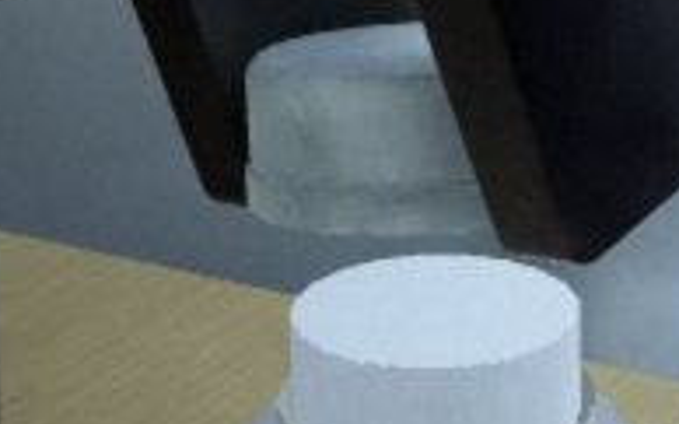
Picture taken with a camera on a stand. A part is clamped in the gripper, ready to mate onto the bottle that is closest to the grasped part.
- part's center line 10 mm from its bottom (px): (427, 66)
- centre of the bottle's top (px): (436, 307)
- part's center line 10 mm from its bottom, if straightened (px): (433, 71)
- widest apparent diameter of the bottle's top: 289 px
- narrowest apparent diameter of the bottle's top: 116 px
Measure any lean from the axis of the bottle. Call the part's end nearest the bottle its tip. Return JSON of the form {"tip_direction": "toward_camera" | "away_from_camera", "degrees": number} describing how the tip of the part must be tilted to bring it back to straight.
{"tip_direction": "away_from_camera", "degrees": 9}
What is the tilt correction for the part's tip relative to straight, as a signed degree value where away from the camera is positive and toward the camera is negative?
+9°
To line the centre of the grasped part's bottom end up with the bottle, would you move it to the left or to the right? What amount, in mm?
left, 0.1 mm
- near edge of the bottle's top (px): (437, 368)
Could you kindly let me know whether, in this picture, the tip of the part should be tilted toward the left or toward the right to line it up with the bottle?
The tip should be tilted toward the left.
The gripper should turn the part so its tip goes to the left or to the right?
So the tip goes to the left.
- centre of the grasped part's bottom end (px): (435, 194)
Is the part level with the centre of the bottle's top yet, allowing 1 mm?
no
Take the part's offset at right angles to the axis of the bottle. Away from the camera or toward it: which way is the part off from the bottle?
away
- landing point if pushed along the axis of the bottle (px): (437, 298)
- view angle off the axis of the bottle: 66 deg
